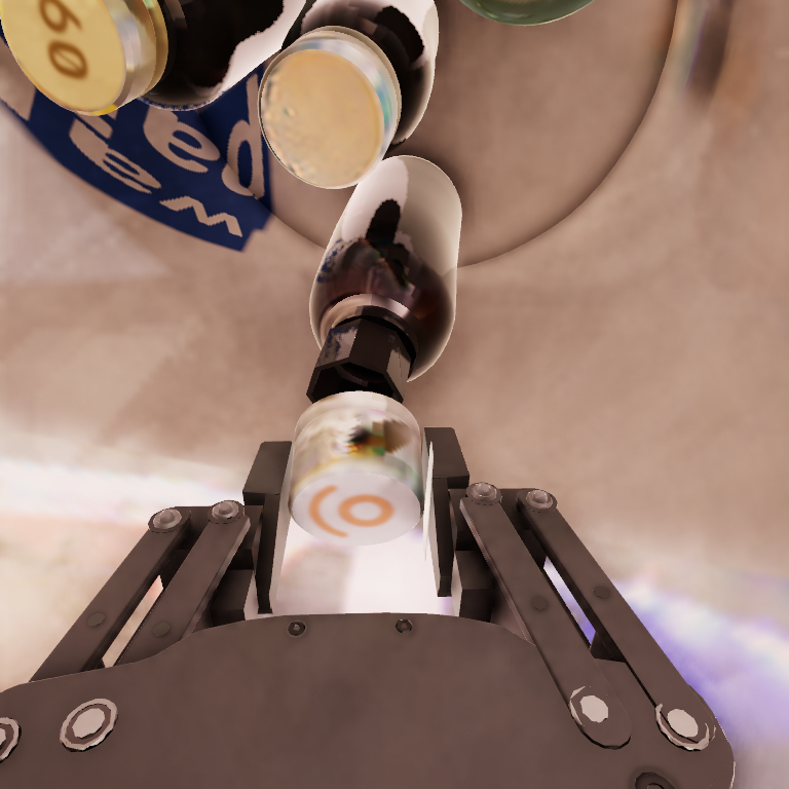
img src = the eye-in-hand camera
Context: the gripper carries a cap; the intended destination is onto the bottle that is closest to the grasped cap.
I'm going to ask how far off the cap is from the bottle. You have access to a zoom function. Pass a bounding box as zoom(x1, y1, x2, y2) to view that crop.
zoom(220, 370, 480, 630)
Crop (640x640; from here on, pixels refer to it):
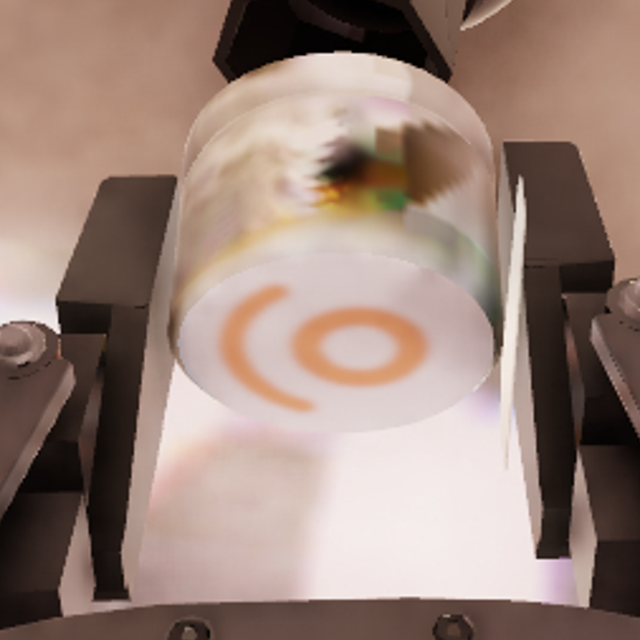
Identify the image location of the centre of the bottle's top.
(329, 66)
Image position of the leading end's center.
(341, 169)
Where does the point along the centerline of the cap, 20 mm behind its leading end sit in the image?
(337, 338)
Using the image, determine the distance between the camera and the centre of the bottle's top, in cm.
14.2 cm
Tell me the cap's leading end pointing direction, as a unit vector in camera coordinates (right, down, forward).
[-0.03, -0.69, 0.73]
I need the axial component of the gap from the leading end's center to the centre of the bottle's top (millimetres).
14.7 mm
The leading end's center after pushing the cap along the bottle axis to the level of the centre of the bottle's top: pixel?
(366, 71)
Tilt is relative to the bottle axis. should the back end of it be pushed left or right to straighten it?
left
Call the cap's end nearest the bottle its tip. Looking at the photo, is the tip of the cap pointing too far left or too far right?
It's pointing too far left.
